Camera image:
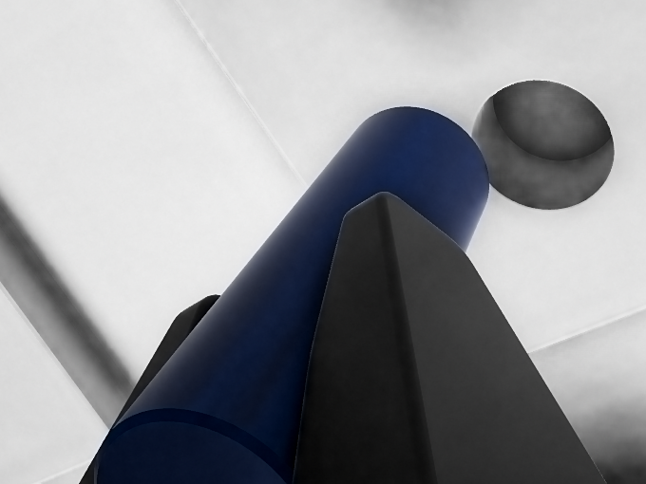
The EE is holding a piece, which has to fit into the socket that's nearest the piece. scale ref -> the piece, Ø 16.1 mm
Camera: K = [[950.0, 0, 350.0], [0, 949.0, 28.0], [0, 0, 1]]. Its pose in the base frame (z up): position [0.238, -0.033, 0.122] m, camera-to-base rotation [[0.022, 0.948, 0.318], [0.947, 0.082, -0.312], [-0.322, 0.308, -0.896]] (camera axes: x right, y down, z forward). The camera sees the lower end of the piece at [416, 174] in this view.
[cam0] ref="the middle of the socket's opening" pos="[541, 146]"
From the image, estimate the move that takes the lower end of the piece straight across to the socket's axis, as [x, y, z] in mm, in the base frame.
[2.5, 11.2, 0.0]
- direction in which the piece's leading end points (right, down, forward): [0.33, -0.30, 0.90]
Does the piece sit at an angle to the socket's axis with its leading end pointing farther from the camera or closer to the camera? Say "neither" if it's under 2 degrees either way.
neither
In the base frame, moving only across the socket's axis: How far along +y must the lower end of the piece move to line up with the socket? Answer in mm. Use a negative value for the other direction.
11.2
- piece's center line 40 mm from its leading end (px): [266, 422]
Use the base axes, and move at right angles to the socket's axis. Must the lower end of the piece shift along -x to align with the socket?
no
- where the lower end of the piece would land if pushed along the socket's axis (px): [449, 116]
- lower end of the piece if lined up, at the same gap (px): [519, 209]
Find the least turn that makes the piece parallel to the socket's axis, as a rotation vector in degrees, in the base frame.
[0, 1, 0]
